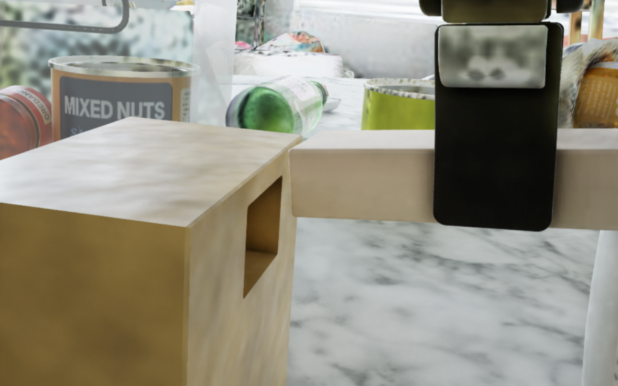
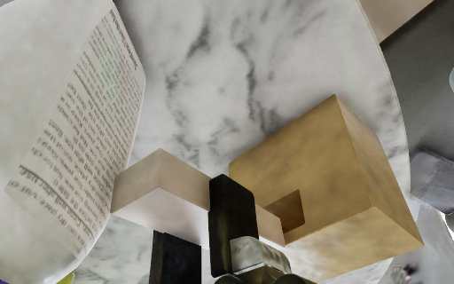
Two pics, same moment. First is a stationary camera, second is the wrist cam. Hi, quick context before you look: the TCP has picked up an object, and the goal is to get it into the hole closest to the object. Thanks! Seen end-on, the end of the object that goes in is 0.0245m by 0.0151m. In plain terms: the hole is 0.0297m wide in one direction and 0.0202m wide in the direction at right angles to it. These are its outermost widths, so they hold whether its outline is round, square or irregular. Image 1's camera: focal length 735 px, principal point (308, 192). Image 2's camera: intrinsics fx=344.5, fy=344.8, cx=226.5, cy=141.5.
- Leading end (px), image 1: (307, 171)
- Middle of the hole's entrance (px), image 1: (264, 232)
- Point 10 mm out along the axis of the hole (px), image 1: (308, 238)
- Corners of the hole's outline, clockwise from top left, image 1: (247, 206), (282, 174), (277, 253), (242, 300)
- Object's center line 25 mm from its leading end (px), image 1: (418, 173)
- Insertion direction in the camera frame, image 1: [-0.98, -0.12, 0.18]
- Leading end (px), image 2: (261, 240)
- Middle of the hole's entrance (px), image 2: (278, 217)
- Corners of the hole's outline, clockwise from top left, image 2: (255, 211), (299, 188), (305, 223), (258, 245)
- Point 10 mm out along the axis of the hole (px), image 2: (265, 209)
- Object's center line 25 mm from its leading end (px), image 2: (229, 225)
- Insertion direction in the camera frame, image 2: [0.71, 0.49, 0.50]
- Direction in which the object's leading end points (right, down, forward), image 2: [0.62, 0.45, 0.64]
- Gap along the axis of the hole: 8 mm
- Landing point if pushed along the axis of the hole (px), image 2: (271, 246)
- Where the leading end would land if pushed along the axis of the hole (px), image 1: (274, 167)
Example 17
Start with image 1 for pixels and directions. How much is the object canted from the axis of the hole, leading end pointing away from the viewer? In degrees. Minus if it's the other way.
8
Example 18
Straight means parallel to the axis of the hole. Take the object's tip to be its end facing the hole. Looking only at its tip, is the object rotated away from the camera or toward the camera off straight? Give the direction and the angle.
Away from the camera, 8°
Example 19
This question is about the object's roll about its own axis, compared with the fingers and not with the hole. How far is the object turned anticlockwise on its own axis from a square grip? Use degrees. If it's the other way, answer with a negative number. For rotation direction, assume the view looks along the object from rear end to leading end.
1
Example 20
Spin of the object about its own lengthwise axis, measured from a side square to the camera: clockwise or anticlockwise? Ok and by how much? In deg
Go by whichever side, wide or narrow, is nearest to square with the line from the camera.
Anticlockwise, 13°
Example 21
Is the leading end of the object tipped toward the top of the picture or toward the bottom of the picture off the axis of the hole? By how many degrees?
Down, 5°
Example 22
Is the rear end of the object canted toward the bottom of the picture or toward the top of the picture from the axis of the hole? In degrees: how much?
Up, 5°
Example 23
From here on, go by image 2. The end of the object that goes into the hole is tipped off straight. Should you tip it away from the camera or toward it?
toward
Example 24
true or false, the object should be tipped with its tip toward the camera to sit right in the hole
true
